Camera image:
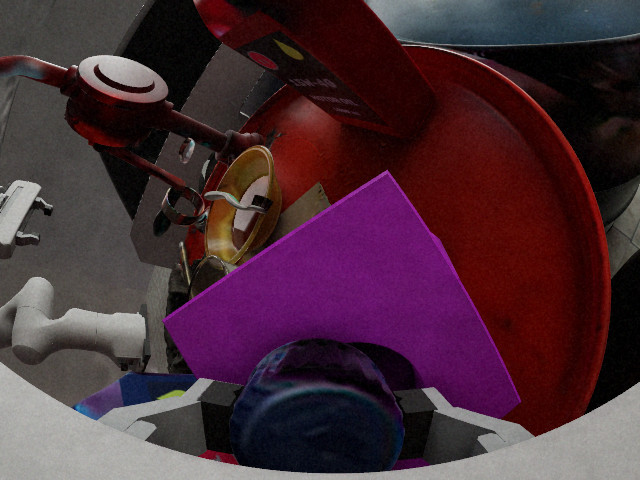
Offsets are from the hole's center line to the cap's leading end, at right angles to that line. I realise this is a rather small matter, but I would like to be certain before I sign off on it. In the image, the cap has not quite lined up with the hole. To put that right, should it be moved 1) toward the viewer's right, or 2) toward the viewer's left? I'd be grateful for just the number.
1
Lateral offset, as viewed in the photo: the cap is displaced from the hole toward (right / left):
Left
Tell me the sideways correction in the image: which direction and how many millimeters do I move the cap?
Right, 12.9 mm
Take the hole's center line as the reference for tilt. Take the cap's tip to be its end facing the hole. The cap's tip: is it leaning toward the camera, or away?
away
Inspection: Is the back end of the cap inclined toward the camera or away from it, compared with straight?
The back end is inclined 4° toward the camera.
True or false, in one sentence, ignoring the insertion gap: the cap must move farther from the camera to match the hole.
True, it must move farther from the camera.
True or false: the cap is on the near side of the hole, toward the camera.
True
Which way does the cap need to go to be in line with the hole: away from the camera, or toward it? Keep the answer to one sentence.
It needs to go away from the camera.
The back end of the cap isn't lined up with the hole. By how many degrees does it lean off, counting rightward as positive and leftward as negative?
+5°
